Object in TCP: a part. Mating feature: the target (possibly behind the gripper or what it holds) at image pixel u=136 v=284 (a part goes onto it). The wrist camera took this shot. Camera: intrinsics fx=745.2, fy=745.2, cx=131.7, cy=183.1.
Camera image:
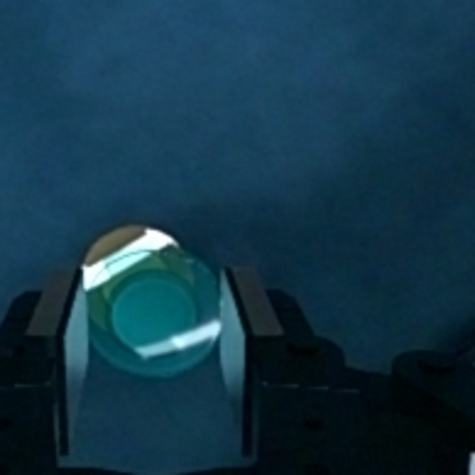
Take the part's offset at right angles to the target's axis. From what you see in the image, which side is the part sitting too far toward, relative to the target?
The right
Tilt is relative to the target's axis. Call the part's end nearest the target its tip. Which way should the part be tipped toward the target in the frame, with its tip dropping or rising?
dropping
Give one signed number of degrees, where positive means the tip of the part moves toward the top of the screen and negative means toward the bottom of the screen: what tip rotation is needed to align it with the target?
-18
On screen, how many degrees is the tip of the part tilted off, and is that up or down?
18°, up
